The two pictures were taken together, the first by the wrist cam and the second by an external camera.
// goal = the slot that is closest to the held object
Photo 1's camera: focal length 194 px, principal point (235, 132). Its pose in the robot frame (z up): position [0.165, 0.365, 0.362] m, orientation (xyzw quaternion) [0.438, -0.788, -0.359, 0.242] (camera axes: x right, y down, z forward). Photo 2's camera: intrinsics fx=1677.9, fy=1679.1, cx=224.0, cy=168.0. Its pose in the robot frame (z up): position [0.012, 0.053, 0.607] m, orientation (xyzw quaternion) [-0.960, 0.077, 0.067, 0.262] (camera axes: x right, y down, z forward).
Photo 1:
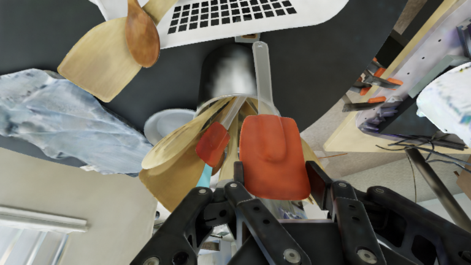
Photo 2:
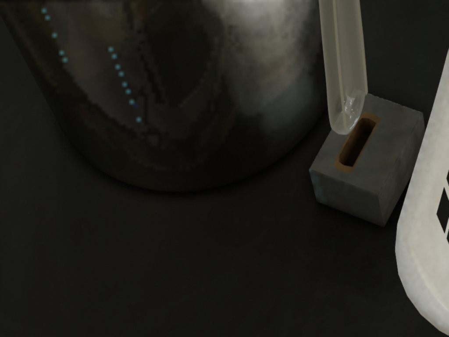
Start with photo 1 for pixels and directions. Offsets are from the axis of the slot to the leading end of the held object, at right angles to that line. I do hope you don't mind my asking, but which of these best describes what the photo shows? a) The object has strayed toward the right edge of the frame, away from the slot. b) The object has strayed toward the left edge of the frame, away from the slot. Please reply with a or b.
a
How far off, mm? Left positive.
-13 mm
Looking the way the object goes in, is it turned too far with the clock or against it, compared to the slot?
Against it
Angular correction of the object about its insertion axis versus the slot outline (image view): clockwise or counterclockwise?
clockwise
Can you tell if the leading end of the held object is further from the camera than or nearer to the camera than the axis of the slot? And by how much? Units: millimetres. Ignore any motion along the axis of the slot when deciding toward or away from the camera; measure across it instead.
nearer, 2 mm
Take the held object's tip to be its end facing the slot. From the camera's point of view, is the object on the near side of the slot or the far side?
The near side.
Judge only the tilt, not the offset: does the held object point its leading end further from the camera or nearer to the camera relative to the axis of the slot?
further
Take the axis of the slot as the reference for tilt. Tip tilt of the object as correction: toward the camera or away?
As correction, the tip should be tilted 3° toward the camera.
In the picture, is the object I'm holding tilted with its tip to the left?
No
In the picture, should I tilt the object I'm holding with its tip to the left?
Yes
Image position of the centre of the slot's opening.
(249, 35)
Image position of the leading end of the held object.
(259, 42)
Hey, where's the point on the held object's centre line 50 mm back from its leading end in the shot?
(261, 58)
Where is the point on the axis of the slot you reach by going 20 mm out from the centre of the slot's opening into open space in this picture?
(250, 41)
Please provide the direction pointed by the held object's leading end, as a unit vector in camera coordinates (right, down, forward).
[0.02, -0.76, 0.64]
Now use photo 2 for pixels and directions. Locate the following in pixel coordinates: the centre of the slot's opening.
(356, 141)
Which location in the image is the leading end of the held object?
(350, 124)
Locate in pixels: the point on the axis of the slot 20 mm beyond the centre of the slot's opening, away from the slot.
(351, 115)
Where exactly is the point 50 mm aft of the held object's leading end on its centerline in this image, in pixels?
(343, 42)
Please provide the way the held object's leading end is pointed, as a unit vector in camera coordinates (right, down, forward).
[0.11, 0.56, 0.82]
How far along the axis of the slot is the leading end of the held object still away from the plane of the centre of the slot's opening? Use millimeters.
36 mm
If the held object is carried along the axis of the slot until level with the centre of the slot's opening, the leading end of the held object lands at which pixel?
(359, 170)
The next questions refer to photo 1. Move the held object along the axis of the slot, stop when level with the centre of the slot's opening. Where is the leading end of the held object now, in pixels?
(256, 32)
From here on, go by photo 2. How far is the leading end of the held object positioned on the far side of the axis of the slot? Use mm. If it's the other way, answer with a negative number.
-13
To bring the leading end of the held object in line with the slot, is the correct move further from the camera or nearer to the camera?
further
